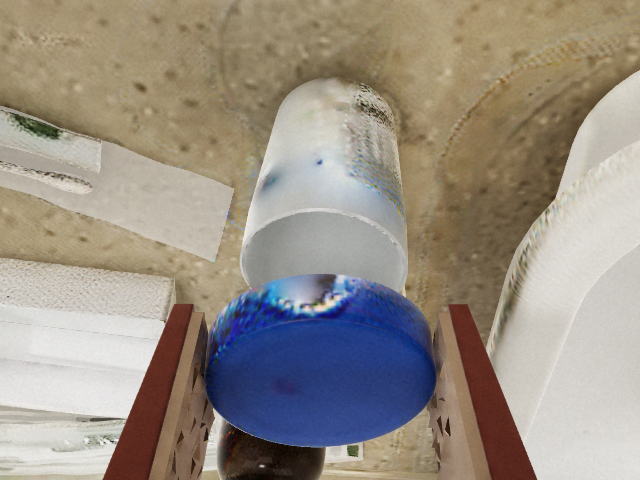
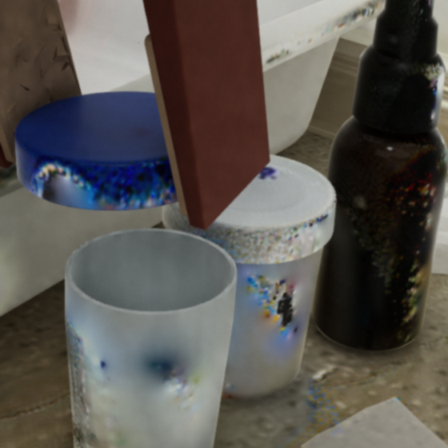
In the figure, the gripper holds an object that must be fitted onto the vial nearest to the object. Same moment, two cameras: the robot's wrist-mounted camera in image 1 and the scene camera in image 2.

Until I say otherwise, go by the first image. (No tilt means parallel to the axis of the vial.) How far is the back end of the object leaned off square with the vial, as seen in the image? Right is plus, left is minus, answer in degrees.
5°
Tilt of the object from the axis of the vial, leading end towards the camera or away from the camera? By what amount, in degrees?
away, 1°
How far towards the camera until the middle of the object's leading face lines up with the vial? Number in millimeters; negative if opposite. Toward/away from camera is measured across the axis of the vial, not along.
-9.8
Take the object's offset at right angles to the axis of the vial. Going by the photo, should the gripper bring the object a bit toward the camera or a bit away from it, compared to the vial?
A bit away from the camera, 9.8 mm.
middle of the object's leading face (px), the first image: (319, 346)
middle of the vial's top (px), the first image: (323, 270)
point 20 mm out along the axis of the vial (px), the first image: (317, 346)
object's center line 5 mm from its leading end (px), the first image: (320, 369)
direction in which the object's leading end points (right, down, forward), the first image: [-0.02, -0.71, 0.70]
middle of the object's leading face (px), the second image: (123, 168)
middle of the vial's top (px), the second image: (152, 267)
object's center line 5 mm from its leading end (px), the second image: (122, 144)
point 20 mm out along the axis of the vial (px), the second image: (156, 184)
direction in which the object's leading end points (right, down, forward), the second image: [-0.06, 0.91, 0.40]
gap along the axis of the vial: 27.0 mm
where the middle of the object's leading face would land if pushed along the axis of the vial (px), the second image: (119, 284)
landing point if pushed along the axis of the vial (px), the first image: (328, 239)
